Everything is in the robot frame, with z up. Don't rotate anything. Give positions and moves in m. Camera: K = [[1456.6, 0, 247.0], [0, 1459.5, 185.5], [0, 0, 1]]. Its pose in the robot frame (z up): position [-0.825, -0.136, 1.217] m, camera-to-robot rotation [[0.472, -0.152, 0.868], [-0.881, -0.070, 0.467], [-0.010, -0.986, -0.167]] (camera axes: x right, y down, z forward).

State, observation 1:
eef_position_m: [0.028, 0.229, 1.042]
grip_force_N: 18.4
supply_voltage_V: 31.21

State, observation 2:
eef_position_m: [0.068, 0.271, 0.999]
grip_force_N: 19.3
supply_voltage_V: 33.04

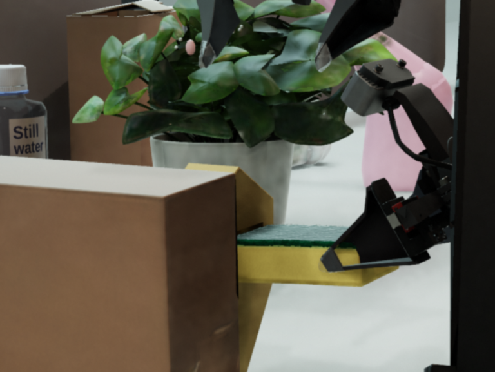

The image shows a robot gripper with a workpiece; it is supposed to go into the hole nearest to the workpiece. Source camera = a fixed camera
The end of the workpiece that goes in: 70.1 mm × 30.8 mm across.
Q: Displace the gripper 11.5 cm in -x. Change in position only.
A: [-0.115, 0.000, 0.000]
